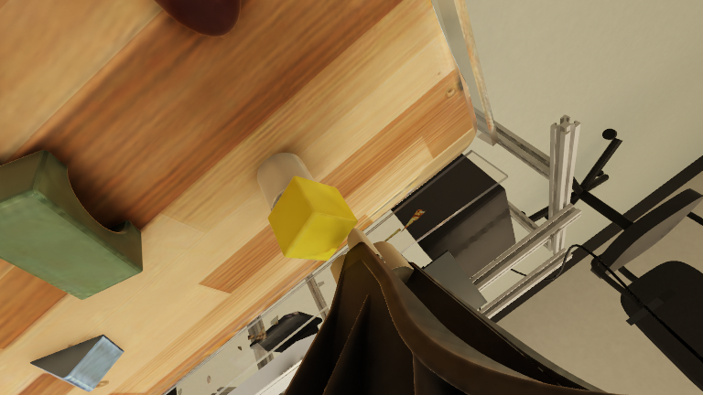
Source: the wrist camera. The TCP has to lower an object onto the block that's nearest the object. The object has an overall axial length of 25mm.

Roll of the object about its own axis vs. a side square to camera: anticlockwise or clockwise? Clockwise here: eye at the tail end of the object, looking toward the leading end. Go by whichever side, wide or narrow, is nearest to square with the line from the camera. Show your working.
Across its leading end, its midline runs from (349, 277) to (373, 235)
Square to the camera, that would run from (340, 270) to (382, 243)
So it's rolled about 31° anticlockwise
So: Anticlockwise
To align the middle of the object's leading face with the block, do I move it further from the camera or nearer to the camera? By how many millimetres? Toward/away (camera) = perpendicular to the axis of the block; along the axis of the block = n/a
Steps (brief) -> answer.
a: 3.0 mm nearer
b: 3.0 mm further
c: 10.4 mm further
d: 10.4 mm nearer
Leading end at (361, 256), block at (322, 239)
Gap along the axis ≈ 13.1 mm
Pushed straight on, it lands at (349, 237)
Its miss has a component of 11.8 px further from the camera
Scale that way ≈ 1.14 px/mm
Offset = 11.8 / 1.14 = 10.4 mm
So: d
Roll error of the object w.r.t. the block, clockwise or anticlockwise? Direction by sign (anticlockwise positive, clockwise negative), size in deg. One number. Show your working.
Across its leading end, its midline runs from (349, 277) to (373, 235)
Matched to the block, that would run from (350, 277) to (373, 235)
So it's rolled about 2° clockwise
So: -2
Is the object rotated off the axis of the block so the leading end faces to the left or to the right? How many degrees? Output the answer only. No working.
Right, 1 deg
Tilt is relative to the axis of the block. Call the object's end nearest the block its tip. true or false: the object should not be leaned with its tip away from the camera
true
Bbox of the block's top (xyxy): [284, 213, 359, 261]
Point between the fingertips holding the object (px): (379, 256)
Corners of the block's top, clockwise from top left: (315, 213), (359, 222), (328, 261), (284, 258)
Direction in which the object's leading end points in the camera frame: [-0.27, -0.30, 0.92]
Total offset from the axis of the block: 15.9 mm
